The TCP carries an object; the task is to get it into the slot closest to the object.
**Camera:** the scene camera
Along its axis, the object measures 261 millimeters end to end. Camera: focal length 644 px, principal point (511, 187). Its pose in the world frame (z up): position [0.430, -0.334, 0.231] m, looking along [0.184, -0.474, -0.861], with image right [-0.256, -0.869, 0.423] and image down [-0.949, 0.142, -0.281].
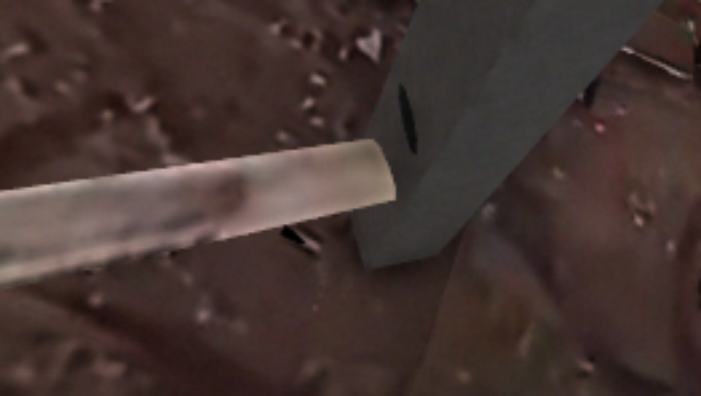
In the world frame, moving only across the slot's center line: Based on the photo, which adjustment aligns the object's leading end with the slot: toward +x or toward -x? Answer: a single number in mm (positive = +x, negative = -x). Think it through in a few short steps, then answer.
Move toward the bottom of the picture ≈ -9.9 mm, along [-0.95, 0.00, -0.31]
Move further from the camera ≈ 5.5 mm, along [0.31, 0.00, -0.95]
x: -9.9 × -0.95 + 5.5 × 0.31 = 11.1 mm
Answer: 11.1

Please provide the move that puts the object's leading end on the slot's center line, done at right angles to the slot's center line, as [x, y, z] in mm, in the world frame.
[11.1, 0.0, -2.2]

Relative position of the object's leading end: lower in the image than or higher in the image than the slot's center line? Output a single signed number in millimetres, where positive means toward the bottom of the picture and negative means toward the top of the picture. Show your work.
Leading end at (383, 168), slot at (407, 119)
Gap along the axis ≈ 8.7 mm
Pushed straight in, it lands at (422, 163)
Its miss has a component of 45.6 px toward the bottom of the picture
Scale that way ≈ 4.59 px/mm
Offset = 45.6 / 4.59 = 9.9 mm
Answer: 9.9

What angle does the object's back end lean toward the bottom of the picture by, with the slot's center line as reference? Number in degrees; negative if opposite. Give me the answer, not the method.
2

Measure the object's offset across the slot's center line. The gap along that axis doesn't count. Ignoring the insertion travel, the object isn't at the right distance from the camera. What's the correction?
Move it farther from the camera.

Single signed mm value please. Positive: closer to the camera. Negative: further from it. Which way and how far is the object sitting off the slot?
5.5

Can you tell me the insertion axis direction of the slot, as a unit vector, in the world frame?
[0.00, -1.00, 0.00]

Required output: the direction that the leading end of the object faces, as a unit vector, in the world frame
[0.12, -0.95, -0.28]

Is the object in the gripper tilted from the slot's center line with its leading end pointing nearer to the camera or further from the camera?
Further

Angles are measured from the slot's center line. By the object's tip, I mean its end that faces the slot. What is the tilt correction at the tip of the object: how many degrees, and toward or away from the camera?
17° toward the camera

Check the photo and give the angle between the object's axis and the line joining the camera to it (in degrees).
55°

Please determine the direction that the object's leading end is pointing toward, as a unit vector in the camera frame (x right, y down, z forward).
[0.68, -0.17, 0.71]
